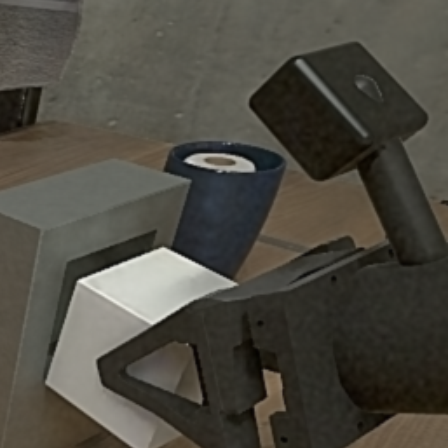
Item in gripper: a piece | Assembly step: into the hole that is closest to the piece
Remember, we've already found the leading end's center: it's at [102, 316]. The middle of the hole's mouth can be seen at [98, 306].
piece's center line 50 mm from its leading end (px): [184, 366]
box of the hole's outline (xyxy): [41, 229, 157, 382]
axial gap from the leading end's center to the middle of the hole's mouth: 0.0051 m
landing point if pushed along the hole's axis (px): [94, 313]

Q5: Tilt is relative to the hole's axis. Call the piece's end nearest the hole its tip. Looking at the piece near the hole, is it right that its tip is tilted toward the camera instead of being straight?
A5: Yes

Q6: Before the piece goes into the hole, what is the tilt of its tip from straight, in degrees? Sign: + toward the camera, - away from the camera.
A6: +2°

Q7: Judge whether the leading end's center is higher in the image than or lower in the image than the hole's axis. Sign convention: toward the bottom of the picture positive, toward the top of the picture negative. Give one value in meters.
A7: +0.0037
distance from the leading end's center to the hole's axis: 0.0037 m
